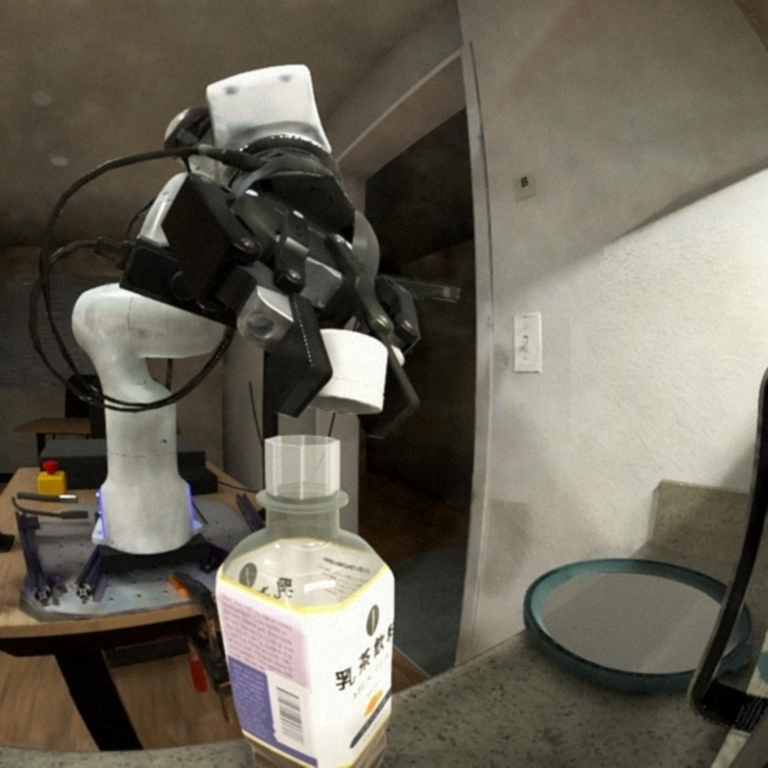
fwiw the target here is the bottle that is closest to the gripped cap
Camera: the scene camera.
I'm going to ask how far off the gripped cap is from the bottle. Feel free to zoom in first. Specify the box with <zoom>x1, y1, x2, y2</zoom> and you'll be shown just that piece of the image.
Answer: <zoom>210, 250, 450, 490</zoom>
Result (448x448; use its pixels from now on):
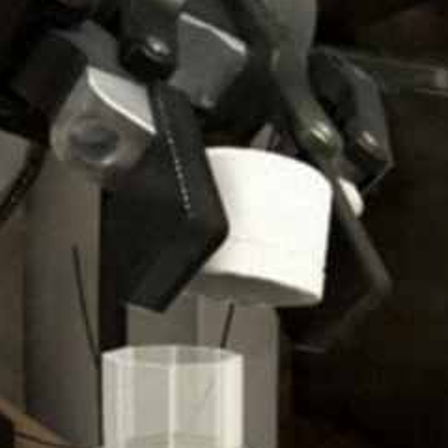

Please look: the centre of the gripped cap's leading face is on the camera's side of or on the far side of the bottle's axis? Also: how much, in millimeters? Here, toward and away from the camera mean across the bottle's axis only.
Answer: Can't tell exactly from this view: probably between 13.0 mm to the camera's side and 3.0 mm to the camera's side. I'd look again from closer, or from another side.

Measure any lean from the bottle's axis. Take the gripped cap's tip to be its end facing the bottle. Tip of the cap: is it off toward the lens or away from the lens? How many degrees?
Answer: Toward the lens, 11°

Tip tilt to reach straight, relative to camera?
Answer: 11° away from the camera.

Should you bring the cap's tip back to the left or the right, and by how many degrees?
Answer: The right, 9°

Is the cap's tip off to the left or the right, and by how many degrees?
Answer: The left, 9°
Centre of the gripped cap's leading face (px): (231, 292)
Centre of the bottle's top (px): (172, 355)
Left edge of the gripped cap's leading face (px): (143, 277)
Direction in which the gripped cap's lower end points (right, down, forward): [-0.14, 0.97, -0.21]

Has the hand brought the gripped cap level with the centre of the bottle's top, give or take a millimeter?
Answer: No
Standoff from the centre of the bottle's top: 12.6 mm
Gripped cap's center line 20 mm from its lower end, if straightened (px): (234, 180)
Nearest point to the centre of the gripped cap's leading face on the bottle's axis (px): (172, 288)
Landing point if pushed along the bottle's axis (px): (230, 362)
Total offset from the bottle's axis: 13.2 mm
